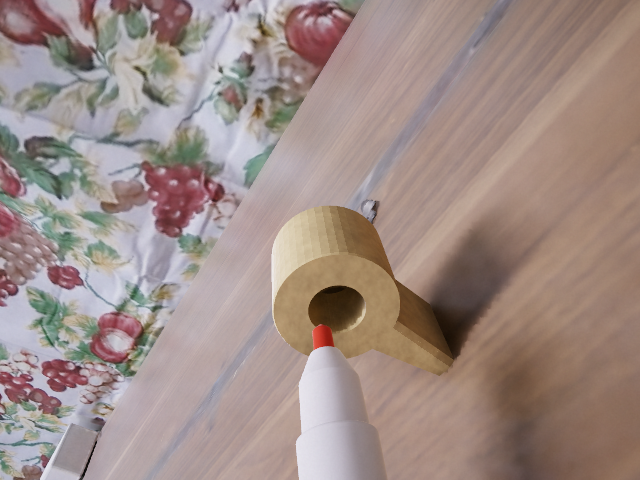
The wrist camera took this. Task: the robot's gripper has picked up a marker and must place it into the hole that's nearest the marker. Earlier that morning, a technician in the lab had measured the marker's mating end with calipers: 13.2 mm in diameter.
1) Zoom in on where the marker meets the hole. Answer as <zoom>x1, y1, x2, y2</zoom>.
<zoom>230, 180, 530, 480</zoom>
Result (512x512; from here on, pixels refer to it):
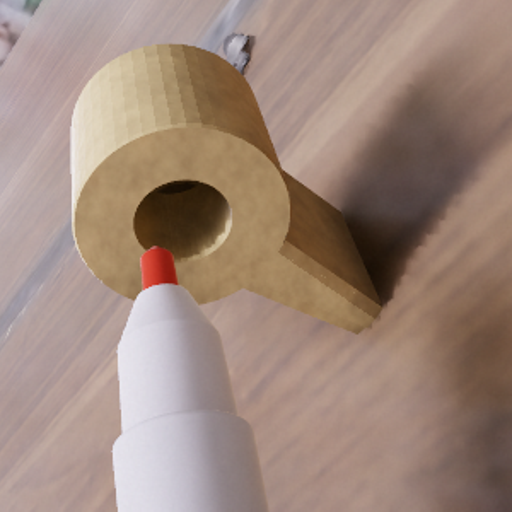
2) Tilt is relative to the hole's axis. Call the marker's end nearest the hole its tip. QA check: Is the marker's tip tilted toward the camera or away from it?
The tip is tilted 20.0° toward the camera.
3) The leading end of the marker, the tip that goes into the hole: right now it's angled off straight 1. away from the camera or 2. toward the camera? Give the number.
2
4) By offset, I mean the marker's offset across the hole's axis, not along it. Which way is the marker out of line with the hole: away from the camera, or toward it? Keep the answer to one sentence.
It is out of line toward the camera.
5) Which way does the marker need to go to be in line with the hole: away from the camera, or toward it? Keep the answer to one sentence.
It needs to go away from the camera.
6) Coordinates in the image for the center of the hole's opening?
[182, 221]
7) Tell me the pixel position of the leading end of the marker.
[154, 245]
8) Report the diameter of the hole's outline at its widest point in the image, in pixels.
99 px
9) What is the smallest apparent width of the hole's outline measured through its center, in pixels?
81 px
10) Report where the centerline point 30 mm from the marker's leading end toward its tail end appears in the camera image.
[186, 465]
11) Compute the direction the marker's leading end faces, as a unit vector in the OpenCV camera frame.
[-0.12, -0.73, 0.67]
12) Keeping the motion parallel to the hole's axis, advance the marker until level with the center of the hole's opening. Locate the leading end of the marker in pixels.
[149, 205]
